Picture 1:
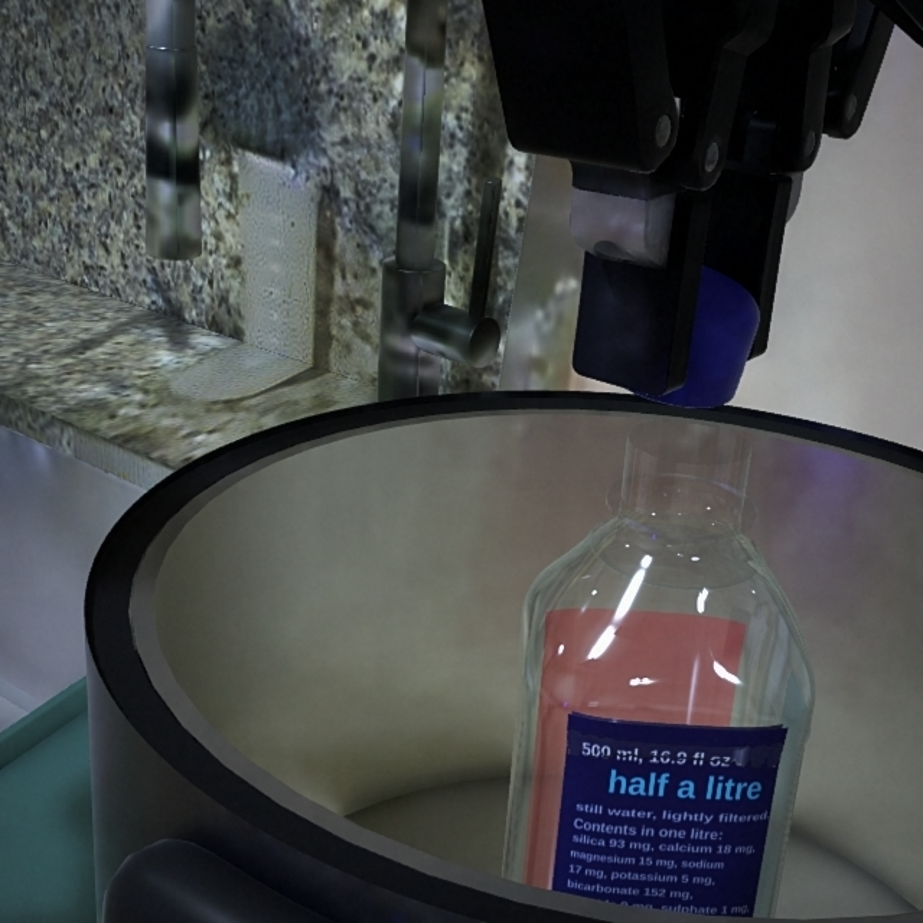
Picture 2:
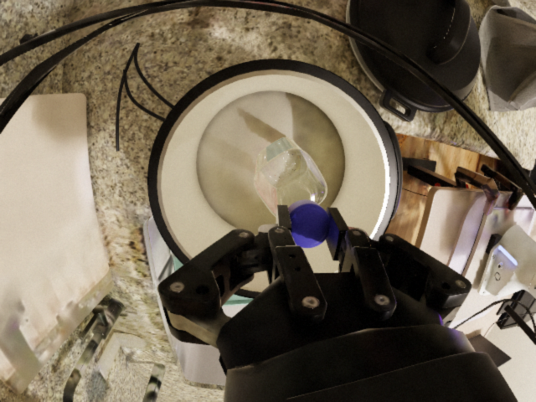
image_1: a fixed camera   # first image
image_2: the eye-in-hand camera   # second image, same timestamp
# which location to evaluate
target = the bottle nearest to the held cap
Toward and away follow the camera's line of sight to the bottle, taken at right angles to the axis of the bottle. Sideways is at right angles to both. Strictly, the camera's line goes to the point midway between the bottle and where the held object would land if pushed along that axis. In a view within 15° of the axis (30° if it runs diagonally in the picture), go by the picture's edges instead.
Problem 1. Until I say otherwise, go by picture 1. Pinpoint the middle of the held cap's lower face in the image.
(660, 371)

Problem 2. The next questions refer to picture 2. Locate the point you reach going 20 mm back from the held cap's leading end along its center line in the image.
(309, 227)

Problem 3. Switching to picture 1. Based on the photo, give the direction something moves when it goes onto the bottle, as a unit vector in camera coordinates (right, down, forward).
[-0.06, 0.92, 0.38]

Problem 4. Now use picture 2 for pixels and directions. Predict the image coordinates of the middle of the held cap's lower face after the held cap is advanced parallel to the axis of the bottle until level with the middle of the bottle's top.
(301, 213)

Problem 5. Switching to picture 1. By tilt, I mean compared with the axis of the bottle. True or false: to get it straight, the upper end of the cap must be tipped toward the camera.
False

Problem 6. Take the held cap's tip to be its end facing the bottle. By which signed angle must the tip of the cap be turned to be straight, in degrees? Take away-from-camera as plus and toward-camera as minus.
-5°

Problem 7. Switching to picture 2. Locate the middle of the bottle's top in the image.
(298, 204)

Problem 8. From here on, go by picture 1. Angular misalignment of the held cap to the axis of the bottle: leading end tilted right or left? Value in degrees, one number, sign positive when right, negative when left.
-11

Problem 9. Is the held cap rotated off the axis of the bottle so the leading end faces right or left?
Left

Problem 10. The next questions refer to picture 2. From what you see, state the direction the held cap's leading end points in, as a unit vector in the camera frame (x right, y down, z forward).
[-0.02, -0.15, 0.99]

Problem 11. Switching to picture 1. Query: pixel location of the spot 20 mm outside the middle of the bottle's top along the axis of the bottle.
(701, 348)

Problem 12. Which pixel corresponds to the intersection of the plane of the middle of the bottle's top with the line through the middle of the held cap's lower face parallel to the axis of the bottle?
(652, 437)

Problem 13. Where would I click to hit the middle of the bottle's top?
(689, 441)

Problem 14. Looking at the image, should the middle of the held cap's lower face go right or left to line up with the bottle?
Right

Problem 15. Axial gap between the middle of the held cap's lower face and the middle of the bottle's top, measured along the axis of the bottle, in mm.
14.4 mm

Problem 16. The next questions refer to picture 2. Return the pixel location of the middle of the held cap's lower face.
(304, 220)
